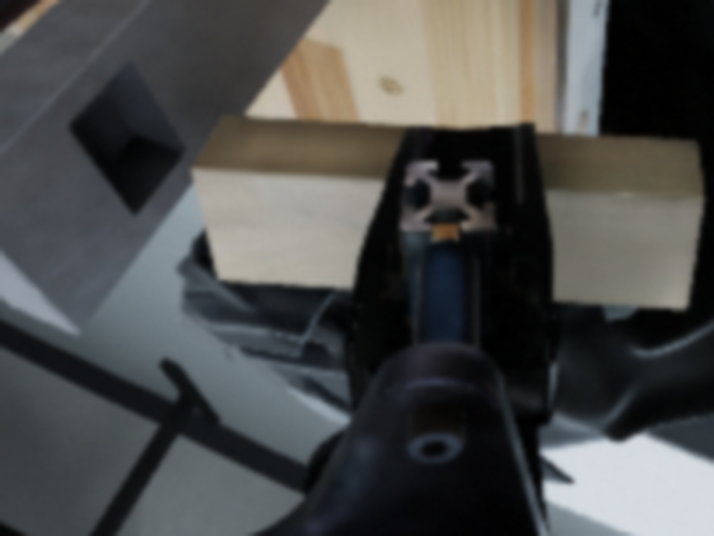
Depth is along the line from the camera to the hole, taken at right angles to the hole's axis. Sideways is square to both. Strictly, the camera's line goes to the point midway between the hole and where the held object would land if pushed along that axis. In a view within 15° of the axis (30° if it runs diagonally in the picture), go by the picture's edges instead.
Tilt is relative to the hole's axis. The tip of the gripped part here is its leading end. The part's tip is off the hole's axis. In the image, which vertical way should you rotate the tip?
Up
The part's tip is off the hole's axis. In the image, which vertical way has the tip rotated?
Down
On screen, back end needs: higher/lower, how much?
Lower, 13°
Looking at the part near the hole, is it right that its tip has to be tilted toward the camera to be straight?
No
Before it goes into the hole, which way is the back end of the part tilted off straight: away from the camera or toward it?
The back end is tilted 11° away from the camera.
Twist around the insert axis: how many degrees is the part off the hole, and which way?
13°, clockwise
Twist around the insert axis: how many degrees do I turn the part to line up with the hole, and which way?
13°, counterclockwise
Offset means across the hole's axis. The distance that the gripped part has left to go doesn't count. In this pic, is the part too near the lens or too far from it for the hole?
Too far
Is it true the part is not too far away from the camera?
No
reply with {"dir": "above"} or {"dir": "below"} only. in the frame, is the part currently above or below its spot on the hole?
{"dir": "below"}
